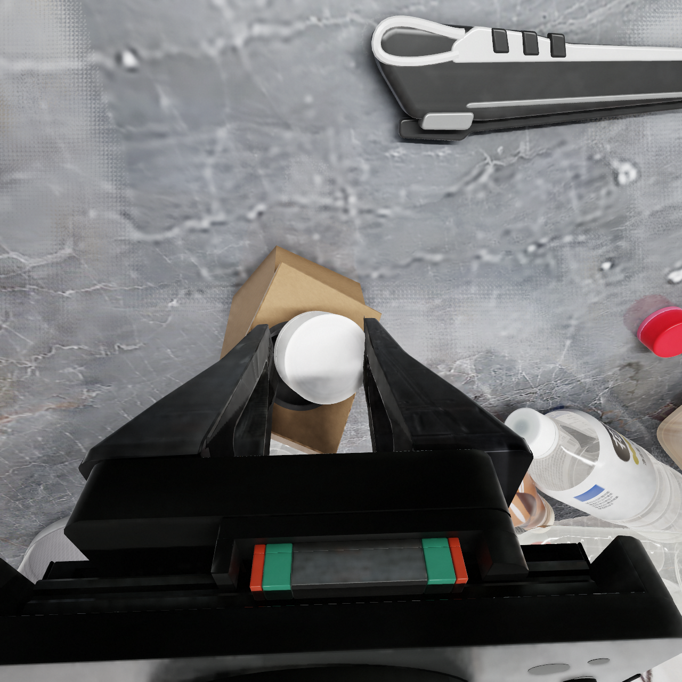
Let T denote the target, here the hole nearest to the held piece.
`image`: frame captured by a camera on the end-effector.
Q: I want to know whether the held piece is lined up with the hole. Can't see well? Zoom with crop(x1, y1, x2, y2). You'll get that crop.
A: crop(230, 280, 380, 430)
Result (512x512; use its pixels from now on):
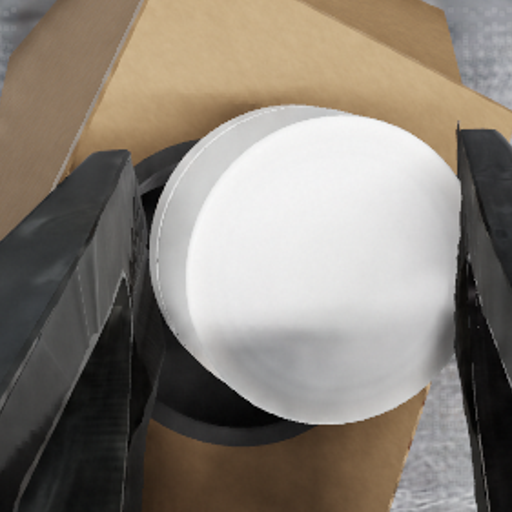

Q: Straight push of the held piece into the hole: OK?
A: No. Tilt the held piece's rear end 23 degrees up in the image, pivoting on its leading end. Then slide it straight in.
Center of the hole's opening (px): (237, 287)
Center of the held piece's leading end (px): (291, 248)
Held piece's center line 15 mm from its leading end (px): (334, 269)
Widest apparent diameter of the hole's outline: 281 px
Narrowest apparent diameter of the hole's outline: 261 px
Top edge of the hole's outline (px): (241, 155)
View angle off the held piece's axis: 18 degrees
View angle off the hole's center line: 22 degrees
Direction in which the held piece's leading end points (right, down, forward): [-0.34, -0.11, 0.93]
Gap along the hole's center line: 19.4 mm
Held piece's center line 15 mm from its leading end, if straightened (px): (340, 209)
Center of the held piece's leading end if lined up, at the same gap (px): (289, 245)
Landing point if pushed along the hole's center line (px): (238, 290)
